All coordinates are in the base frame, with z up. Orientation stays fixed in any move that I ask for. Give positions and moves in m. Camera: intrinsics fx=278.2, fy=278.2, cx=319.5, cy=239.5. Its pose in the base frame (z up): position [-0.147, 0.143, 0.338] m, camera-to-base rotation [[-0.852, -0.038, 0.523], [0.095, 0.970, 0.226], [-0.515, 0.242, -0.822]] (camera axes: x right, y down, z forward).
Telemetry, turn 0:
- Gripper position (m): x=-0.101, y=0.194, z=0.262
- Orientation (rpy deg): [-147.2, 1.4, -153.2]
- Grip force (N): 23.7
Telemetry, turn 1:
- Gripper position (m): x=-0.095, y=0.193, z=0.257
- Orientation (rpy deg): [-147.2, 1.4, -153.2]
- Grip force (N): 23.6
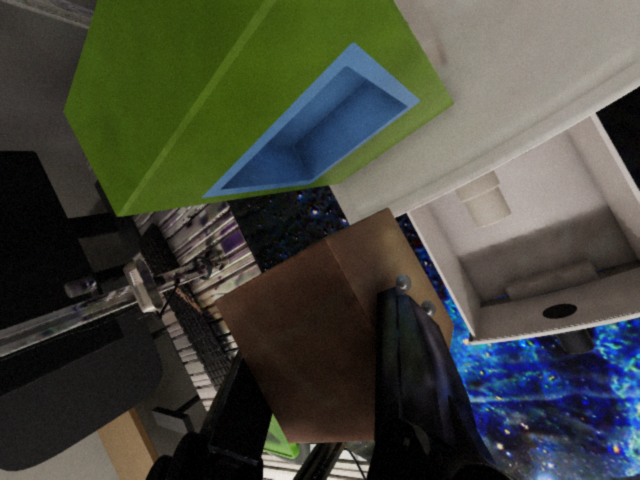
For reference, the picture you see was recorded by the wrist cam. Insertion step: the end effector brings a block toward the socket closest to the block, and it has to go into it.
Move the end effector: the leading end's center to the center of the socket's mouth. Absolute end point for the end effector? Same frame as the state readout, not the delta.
x=-0.100, y=0.153, z=0.248
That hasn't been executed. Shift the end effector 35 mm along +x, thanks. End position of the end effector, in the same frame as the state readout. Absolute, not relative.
x=-0.060, y=0.193, z=0.257
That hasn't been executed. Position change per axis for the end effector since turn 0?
x=0.006, y=-0.001, z=-0.005
